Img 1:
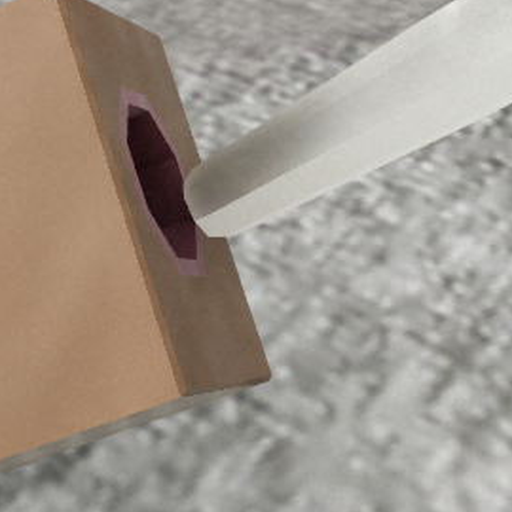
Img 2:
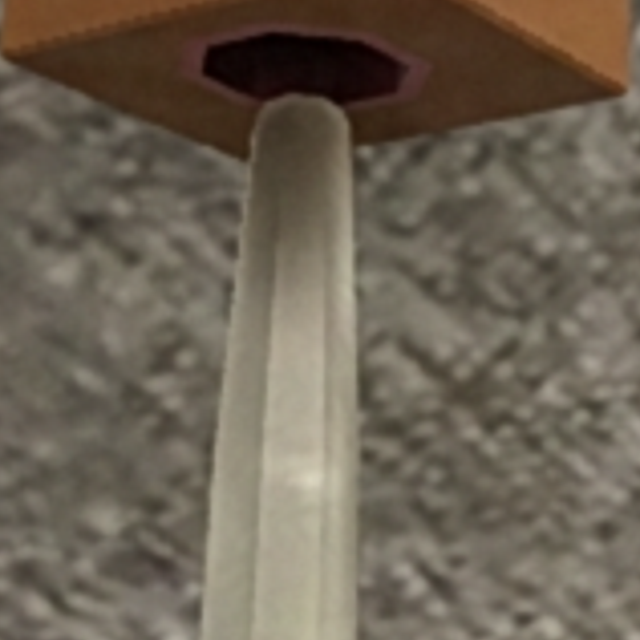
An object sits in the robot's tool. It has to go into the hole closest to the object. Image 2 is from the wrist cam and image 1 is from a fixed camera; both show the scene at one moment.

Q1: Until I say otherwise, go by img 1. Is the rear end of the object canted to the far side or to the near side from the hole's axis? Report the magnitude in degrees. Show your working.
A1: If it were straight, the object would be seen about 76° from end-on
It's seen about 70° from end-on
Its rear end leans 76 - 70 = 6° to the near side, so its leading end points to the far side
Answer: Near side, 6 degrees
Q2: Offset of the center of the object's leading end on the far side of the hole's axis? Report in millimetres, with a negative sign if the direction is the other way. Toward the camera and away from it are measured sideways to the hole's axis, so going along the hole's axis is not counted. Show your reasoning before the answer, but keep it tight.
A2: Img 1: leading end at (200, 209), hole at (162, 181)
Img 2: leading end at (301, 113), hole at (303, 70)
Let g be the gap along the axis, d the offset away from img 1's camera, and s the offset downward in img 1
s ≈ 3.6 mm
In img 1 it looks 2.4 mm out along the axis: 0.97 g + 0.26 d = 2.4
In img 2 it looks 0.1 mm across the axis (right is positive): 0.75 d - 0.66 s = 0.1
Solving: g = 1.6 mm, d = 3.3 mm
Answer: 3.3
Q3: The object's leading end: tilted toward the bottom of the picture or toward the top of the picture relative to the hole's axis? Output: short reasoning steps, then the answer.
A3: Leading end at (200, 209)
20 mm back along its center line: (383, 107)
If it were straight, that would be at (401, 135)
The difference has a component of 32.7 px toward the top of the picture
At about 11.23 px/mm, that's 32.7 / 11.23 = 2.9 mm
Its rear end leans asin(2.9 / 20) = 8° that way, so its leading end points toward the bottom of the picture
Answer: Down
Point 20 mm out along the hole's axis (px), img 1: (364, 105)
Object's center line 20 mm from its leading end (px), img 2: (290, 360)
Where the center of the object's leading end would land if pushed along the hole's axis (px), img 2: (303, 92)
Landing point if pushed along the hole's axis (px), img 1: (184, 215)
